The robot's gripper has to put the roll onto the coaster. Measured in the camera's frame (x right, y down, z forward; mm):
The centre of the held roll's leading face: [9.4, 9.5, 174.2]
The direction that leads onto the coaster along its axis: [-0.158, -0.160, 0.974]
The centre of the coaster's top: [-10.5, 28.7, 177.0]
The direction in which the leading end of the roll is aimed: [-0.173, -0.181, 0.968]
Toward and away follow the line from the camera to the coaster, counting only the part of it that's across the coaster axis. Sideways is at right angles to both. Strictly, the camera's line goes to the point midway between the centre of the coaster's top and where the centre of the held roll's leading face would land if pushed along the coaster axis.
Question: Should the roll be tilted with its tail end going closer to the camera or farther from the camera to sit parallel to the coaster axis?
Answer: closer
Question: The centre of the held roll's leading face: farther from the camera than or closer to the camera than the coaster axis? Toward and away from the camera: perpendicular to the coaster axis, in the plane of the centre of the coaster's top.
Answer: closer
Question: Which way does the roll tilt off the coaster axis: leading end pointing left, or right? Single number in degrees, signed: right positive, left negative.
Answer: 0
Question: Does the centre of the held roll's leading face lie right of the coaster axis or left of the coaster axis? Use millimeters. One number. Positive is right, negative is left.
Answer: 26.6
